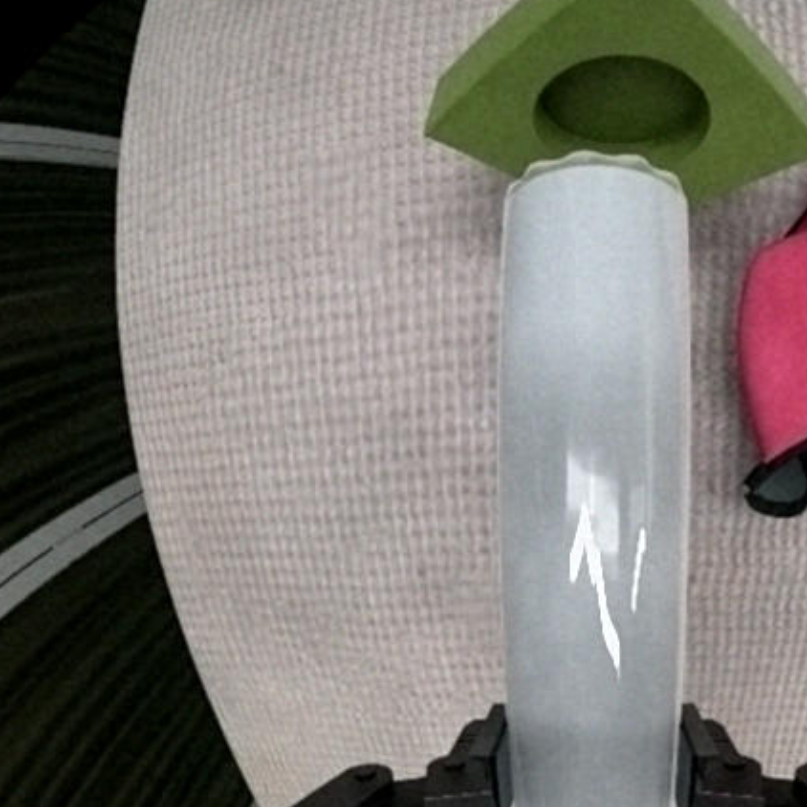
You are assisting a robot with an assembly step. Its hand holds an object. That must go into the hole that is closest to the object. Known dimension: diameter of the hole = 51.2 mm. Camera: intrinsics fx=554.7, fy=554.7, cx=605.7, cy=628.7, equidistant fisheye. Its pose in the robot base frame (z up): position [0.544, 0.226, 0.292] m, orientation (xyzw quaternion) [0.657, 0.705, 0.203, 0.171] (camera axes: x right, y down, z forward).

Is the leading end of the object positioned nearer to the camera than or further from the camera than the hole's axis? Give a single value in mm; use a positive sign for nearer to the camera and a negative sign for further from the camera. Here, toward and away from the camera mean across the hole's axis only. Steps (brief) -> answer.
Leading end at (595, 195), hole at (622, 120)
Gap along the axis ≈ 37.1 mm
Pushed straight in, it lands at (595, 113)
Its miss has a component of 7.3 px nearer to the camera
Scale that way ≈ 2.38 px/mm
Offset = 7.3 / 2.38 = 3.1 mm
=> 3.1
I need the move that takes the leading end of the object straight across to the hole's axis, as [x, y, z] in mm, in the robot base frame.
[0.8, 7.7, -2.4]
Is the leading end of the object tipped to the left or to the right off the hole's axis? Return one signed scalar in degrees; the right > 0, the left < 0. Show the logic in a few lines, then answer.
Leading end at (595, 195)
50 mm back along its center line: (594, 374)
If it were straight, that would be at (596, 357)
The difference has a component of 3.8 px to the left
At about 4.39 px/mm, that's 3.8 / 4.39 = 0.9 mm
Its rear end leans asin(0.9 / 50) = 1° that way, so its leading end points to the right
=> 1
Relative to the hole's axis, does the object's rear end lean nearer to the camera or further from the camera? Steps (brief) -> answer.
If it were straight, the object would be seen about 46° from end-on
It's seen about 60° from end-on
Its rear end leans 60 - 46 = 14° further from the camera, so its leading end points nearer to the camera
=> Further
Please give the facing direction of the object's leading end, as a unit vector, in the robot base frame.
[-0.96, -0.06, -0.28]
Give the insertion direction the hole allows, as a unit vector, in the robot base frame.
[-0.87, -0.06, -0.49]
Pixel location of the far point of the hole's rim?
(621, 175)
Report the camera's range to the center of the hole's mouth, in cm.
18.4 cm
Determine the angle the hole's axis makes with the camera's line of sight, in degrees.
39
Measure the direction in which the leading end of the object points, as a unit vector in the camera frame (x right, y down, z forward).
[0.00, -0.97, -0.26]
